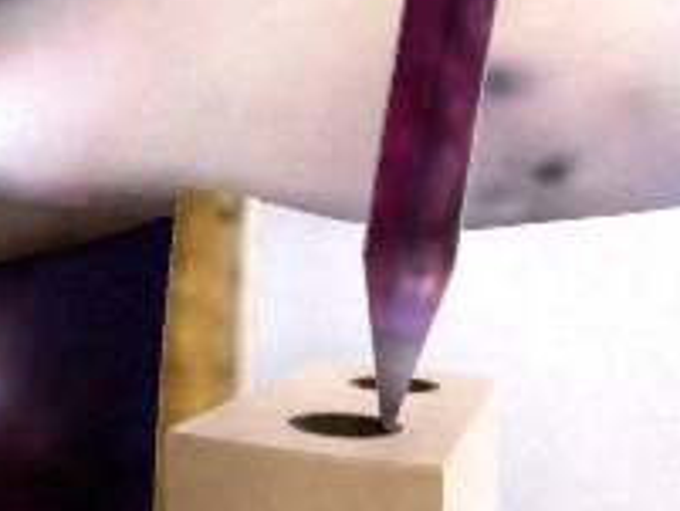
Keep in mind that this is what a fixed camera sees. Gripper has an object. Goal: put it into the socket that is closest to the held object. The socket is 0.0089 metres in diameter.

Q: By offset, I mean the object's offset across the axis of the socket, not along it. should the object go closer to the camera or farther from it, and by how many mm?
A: farther from the camera, 4 mm
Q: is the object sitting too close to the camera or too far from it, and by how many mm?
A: too close to the camera, 4 mm
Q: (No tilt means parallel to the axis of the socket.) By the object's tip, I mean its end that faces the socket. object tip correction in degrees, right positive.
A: 6
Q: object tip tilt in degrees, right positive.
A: -6
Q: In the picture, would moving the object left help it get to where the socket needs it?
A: Yes
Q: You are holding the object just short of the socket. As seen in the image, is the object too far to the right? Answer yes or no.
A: Yes
